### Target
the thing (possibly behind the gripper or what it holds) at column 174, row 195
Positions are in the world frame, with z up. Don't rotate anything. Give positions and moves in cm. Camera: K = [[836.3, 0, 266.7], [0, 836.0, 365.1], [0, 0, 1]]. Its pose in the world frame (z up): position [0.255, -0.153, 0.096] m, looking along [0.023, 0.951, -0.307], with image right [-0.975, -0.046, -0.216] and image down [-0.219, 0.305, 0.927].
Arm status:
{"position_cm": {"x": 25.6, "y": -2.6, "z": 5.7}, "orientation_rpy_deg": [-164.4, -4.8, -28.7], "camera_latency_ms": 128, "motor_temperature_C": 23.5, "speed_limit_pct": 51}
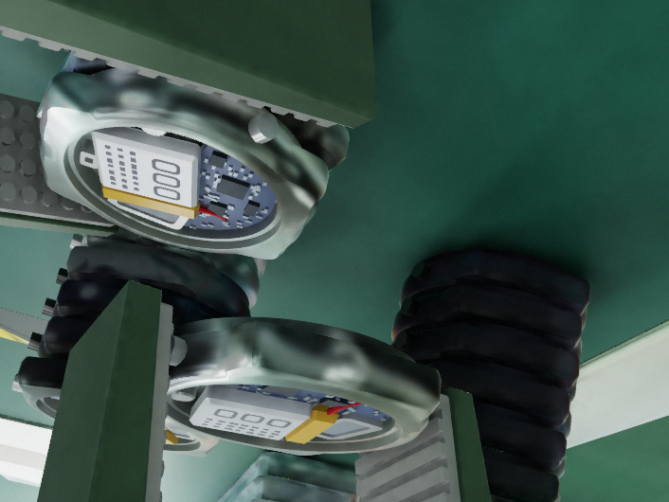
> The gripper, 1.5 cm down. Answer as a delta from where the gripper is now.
{"x": 0.0, "y": 0.0, "z": -1.5}

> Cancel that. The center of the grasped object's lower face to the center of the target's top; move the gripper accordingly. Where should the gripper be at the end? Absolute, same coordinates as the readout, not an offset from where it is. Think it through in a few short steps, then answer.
Now at {"x": 25.6, "y": -2.6, "z": 5.7}
Move by {"x": 2.5, "y": -0.1, "z": -2.5}
x: 25.6 + 2.5 = 28.1
y: -2.6 - 0.1 = -2.7
z: 5.7 - 2.5 = 3.2
Final answer: {"x": 28.1, "y": -2.7, "z": 3.2}
